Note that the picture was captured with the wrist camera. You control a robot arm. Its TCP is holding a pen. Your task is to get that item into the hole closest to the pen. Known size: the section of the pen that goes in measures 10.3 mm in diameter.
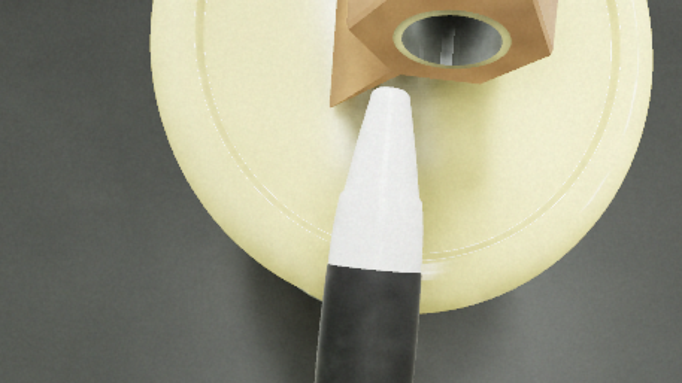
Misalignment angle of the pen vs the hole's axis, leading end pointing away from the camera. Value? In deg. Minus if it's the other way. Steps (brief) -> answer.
If it were straight, the pen would be seen about 69° from end-on
It's seen about 74° from end-on
Its back end leans 74 - 69 = 5° further from the camera, so its leading end points nearer to the camera
Answer: -5
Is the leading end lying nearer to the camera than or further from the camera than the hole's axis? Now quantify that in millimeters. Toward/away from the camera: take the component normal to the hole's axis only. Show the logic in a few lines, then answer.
Leading end at (391, 92), hole at (451, 42)
Gap along the axis ≈ 6.9 mm
Pushed straight in, it lands at (396, 25)
Its miss has a component of 12.6 px nearer to the camera
Scale that way ≈ 4.71 px/mm
Offset = 12.6 / 4.71 = 2.7 mm
Answer: nearer, 2.7 mm
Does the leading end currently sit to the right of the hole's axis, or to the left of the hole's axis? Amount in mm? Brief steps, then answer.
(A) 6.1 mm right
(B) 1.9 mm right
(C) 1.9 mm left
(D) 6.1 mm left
Leading end at (391, 92), hole at (451, 42)
Gap along the axis ≈ 6.9 mm
Pushed straight in, it lands at (396, 25)
Its miss has a component of 56.4 px to the left
Scale that way ≈ 9.27 px/mm
Offset = 56.4 / 9.27 = 6.1 mm
Answer: D
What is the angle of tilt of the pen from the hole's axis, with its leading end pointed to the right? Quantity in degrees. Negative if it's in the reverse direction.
1
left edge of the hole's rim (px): (401, 38)
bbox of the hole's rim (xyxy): [401, 15, 502, 65]
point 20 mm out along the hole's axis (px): (436, 224)
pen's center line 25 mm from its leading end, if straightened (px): (373, 326)
